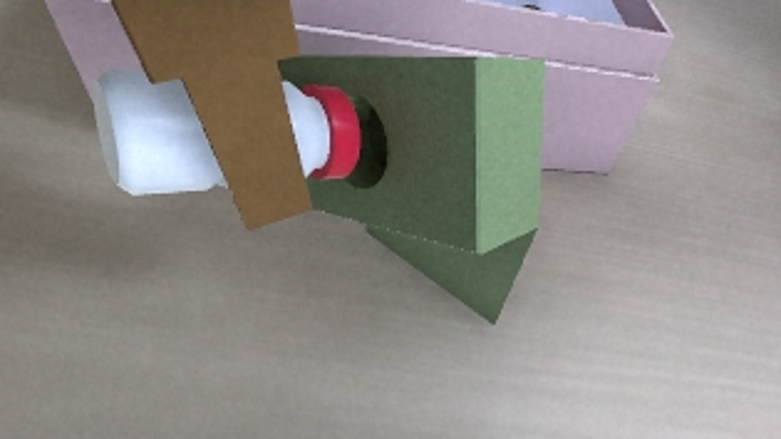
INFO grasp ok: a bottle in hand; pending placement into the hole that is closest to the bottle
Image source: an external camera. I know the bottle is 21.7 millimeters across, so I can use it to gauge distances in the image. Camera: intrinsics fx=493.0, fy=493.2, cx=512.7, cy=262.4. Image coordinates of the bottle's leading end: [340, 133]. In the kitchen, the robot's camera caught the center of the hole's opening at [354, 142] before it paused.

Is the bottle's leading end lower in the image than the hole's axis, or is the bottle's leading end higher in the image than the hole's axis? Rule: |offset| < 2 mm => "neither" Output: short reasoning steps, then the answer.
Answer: Leading end at [340, 133], hole at [354, 142]
Gap along the axis ≈ 4.8 mm
Pushed straight in, it lands at [356, 131]
Its miss has a component of 10.5 px toward the top of the picture
Scale that way ≈ 4.22 px/mm
Offset = 10.5 / 4.22 = 2.5 mm
=> higher
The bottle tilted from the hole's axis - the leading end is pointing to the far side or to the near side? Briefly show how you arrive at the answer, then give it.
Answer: If it were straight, the bottle would be seen about 53° from end-on
It's seen about 63° from end-on
Its rear end leans 63 - 53 = 10° to the far side, so its leading end points to the near side
=> near side
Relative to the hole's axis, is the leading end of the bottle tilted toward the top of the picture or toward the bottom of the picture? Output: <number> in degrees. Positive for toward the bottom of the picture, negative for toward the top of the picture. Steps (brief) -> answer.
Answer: Leading end at [340, 133]
30 mm back along its center line: [196, 133]
If it were straight, that would be at [210, 148]
The difference has a component of 17.5 px toward the top of the picture
At about 5.48 px/mm, that's 17.5 / 5.48 = 3.2 mm
Its rear end leans asin(3.2 / 30) = 6° that way, so its leading end points toward the bottom of the picture
=> 6
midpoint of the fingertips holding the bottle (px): [254, 170]
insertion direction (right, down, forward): [0.55, -0.30, 0.78]
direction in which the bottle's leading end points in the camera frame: [0.70, -0.18, 0.69]
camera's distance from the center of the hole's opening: 13.3 cm
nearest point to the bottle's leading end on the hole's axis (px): [338, 144]
